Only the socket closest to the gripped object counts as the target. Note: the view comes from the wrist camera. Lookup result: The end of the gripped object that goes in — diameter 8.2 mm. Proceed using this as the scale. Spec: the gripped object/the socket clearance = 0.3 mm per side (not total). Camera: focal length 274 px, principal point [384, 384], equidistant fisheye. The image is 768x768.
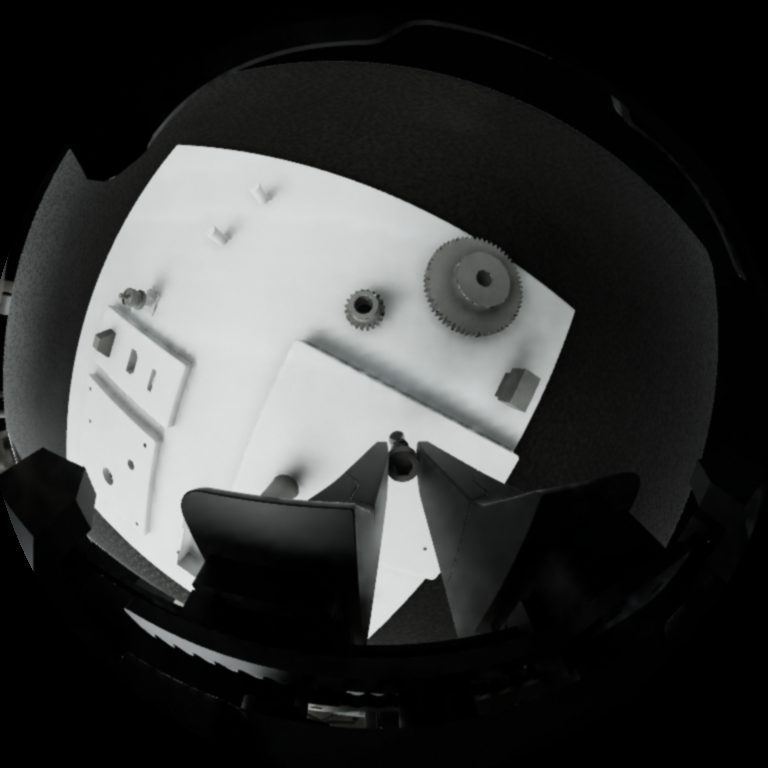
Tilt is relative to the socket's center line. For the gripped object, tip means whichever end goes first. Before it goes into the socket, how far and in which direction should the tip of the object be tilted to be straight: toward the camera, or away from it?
2° toward the camera
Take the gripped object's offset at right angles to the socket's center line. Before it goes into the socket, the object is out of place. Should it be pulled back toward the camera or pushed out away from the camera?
Pushed out
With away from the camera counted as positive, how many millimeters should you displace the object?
2 mm
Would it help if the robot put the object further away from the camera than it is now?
Yes
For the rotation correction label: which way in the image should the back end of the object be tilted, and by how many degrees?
Right, 2°
